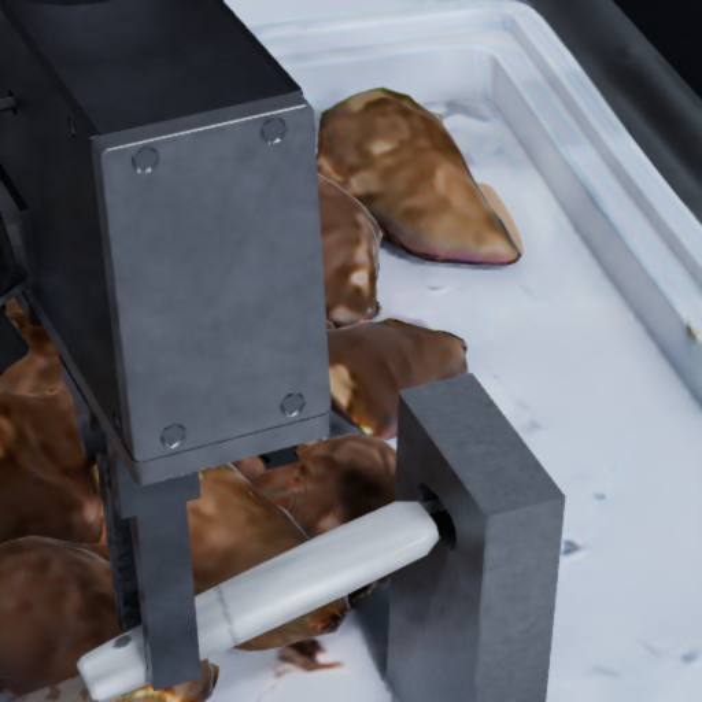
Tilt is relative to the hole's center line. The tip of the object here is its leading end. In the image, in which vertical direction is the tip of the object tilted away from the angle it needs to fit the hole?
Up

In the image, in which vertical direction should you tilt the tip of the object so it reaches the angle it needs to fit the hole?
Down

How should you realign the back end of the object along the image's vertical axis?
Tilt it up

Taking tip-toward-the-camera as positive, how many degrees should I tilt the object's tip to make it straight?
-11 degrees

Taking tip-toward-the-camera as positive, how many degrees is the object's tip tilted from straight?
11 degrees
